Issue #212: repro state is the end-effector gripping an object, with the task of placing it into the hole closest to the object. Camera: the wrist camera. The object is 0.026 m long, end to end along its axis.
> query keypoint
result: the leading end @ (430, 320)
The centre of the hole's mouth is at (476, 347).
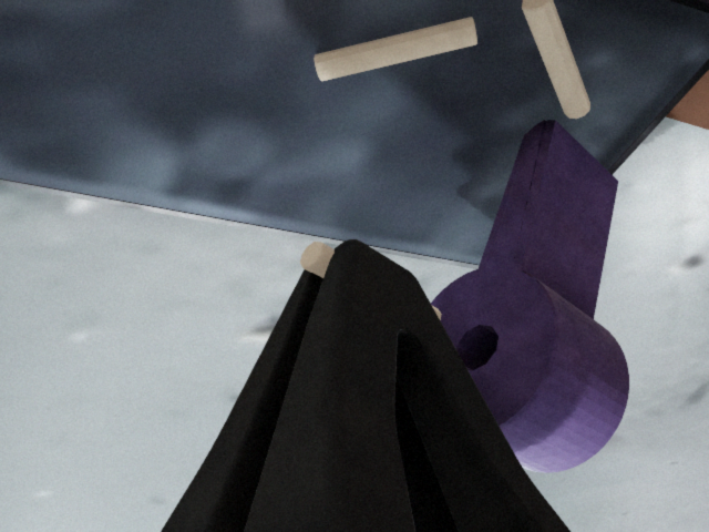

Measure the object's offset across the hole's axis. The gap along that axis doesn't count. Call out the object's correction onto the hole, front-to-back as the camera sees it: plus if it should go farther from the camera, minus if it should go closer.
+3.9 mm
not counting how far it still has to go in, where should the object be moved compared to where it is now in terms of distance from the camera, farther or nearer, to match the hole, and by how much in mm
farther, 3.9 mm
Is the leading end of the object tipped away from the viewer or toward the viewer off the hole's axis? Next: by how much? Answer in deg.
toward, 1°
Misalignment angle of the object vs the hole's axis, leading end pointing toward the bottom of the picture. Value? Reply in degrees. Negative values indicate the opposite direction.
-1
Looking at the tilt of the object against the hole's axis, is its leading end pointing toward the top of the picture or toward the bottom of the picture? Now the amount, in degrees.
up, 1°
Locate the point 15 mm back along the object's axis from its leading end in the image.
(366, 284)
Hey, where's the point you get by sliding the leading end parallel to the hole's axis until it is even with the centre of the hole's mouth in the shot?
(491, 355)
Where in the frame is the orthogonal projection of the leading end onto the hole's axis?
(415, 312)
